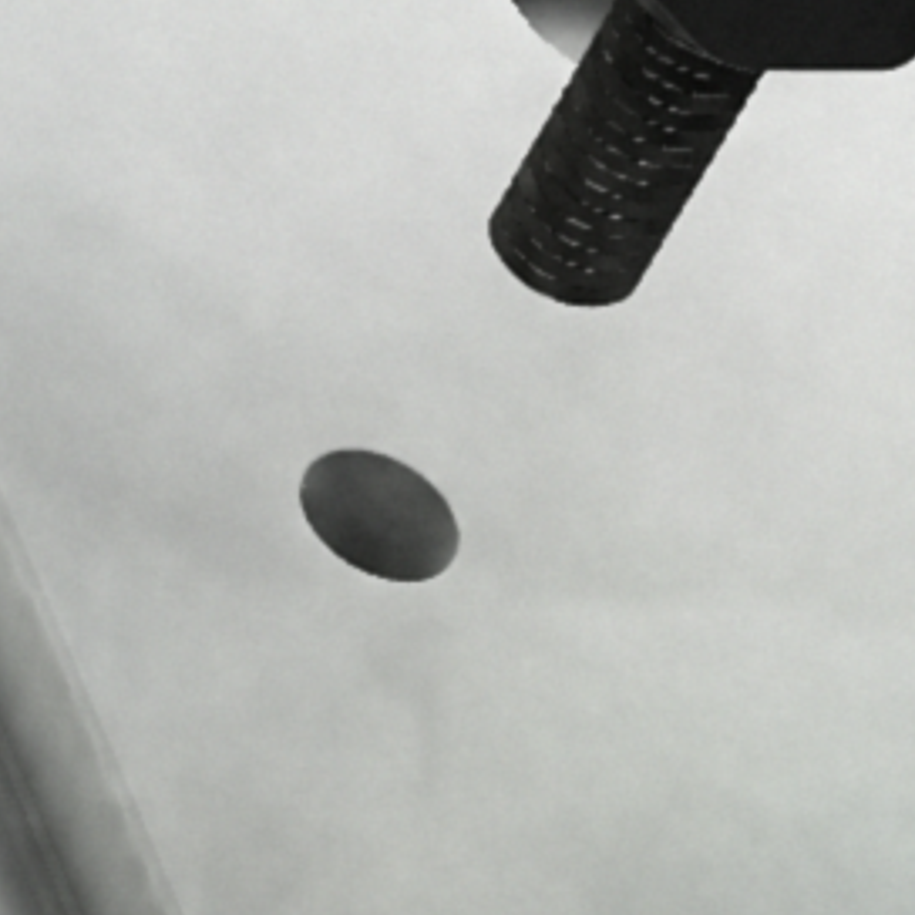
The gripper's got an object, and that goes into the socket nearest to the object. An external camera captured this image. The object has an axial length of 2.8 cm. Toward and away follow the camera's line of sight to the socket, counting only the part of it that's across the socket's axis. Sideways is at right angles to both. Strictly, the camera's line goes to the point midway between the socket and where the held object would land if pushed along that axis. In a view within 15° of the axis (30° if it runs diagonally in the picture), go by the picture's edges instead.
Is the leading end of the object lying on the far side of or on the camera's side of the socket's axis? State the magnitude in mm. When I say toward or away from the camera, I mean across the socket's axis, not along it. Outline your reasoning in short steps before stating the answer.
Lower end at (562, 252), socket at (380, 514)
Gap along the axis ≈ 31.3 mm
Pushed straight in, it lands at (321, 652)
Its miss has a component of 148.4 px towards the camera
Scale that way ≈ 12.74 px/mm
Offset = 148.4 / 12.74 = 11.6 mm
Answer: 11.6 mm to the camera's side
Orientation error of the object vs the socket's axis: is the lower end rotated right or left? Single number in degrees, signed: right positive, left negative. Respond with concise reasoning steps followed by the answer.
Lower end at (562, 252)
10 mm back along its center line: (642, 117)
If it were straight, that would be at (644, 118)
The difference has a component of 2.2 px left
At about 20.31 px/mm, that's 2.2 / 20.31 = 0.1 mm
Its rear end leans asin(0.1 / 10) = 1° that way, so its lower end points right
Answer: +1
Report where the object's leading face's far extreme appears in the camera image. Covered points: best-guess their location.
(589, 208)
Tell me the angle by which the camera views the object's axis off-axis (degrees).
50
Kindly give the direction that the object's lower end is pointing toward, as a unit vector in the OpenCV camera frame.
[-0.38, 0.67, 0.64]
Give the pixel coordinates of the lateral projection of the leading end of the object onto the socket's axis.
(620, 116)
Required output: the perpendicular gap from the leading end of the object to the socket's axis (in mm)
11.7
